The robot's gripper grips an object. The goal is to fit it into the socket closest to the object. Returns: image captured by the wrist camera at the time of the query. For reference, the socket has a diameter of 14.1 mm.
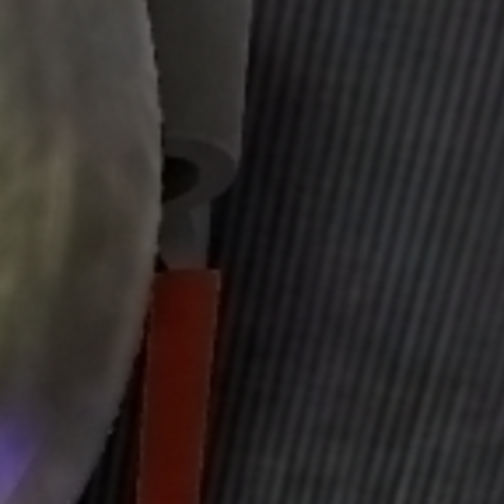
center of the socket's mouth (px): (144, 181)
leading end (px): (186, 276)
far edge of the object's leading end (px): (185, 283)
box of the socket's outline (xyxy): [89, 155, 201, 205]
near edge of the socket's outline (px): (145, 155)
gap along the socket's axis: 11.4 mm
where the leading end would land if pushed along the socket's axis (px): (193, 170)

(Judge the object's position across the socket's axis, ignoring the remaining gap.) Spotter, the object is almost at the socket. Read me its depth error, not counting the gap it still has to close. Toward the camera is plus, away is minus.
+2.0 mm

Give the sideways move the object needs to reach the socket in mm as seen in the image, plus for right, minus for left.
-6.0 mm

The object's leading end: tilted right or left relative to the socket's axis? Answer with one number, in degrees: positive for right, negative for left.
1

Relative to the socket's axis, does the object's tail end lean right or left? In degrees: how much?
1° left
